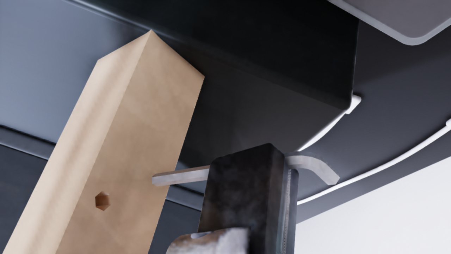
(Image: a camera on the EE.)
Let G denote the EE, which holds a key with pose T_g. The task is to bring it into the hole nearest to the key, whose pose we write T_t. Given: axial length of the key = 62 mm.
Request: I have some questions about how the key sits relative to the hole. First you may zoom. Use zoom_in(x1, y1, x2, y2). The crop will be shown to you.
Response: zoom_in(50, 80, 220, 250)
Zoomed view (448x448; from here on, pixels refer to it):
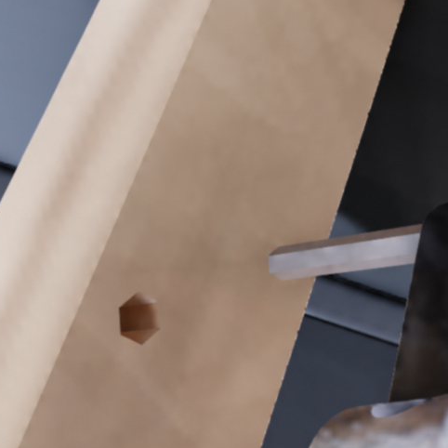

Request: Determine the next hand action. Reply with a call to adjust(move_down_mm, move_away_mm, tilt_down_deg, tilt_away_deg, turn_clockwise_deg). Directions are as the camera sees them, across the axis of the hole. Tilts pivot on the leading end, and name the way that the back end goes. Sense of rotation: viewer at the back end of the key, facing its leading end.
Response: adjust(4.9, -1.8, 0, -3, 0)

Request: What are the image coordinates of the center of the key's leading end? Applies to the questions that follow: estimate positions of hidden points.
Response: (279, 263)

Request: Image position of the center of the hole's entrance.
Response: (140, 318)

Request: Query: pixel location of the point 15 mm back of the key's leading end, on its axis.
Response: (360, 252)

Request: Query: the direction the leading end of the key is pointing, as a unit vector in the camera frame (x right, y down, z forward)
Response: [-0.76, 0.17, 0.62]

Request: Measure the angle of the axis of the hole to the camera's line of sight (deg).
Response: 31

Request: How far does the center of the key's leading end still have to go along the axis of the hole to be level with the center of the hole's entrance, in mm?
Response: 32 mm

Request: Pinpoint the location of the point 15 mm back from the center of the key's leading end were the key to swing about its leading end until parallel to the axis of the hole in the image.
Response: (355, 251)

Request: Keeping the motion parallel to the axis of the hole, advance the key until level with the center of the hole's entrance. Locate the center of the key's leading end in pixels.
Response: (147, 283)
